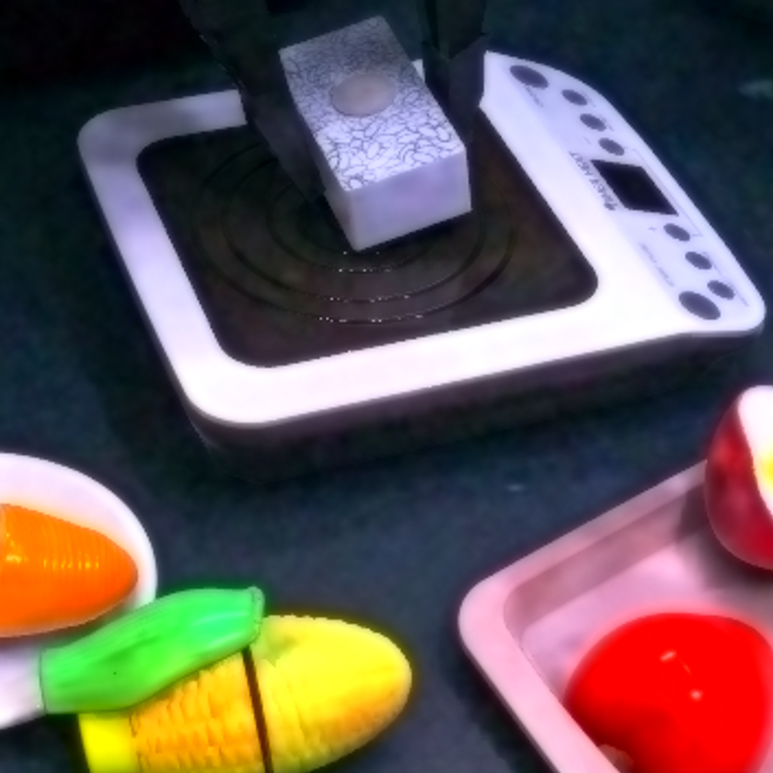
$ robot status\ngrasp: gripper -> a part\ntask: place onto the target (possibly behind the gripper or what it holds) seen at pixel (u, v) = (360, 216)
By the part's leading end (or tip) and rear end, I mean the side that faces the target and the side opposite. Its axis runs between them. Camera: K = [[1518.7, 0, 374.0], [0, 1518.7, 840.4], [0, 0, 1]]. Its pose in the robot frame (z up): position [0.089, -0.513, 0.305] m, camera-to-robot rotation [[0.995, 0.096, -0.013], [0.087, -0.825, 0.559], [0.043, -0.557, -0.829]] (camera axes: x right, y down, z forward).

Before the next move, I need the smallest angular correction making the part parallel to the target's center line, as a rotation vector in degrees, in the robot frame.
[-5, 10, 0]
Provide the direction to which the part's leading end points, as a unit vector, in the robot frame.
[0.17, 0.09, -0.98]
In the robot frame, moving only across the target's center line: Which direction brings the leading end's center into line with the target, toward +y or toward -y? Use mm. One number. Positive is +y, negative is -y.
-19.1
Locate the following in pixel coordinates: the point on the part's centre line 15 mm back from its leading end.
(366, 116)
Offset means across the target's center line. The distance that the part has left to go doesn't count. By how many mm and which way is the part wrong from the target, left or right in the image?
3.2 mm right
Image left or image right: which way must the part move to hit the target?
Image left
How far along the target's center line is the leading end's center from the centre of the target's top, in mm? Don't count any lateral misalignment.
5.9 mm
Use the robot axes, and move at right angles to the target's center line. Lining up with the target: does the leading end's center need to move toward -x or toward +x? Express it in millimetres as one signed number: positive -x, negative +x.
2.0
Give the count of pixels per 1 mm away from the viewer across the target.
2.0
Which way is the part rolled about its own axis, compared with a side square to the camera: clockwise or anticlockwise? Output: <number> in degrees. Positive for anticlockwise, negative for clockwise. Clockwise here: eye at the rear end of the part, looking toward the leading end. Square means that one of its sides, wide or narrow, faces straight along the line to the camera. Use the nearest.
13.7
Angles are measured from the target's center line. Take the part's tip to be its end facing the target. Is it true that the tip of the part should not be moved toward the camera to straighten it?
No
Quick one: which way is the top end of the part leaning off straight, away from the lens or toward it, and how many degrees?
Toward the lens, 4.8°
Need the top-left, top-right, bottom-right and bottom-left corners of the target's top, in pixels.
(58, 114), (485, 46), (693, 329), (200, 433)
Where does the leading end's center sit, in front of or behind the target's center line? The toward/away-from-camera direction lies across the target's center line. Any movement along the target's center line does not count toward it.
behind
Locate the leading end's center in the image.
(373, 161)
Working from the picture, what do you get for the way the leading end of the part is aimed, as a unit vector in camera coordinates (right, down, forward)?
[0.13, 0.49, 0.86]
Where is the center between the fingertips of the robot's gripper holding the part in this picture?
(380, 174)
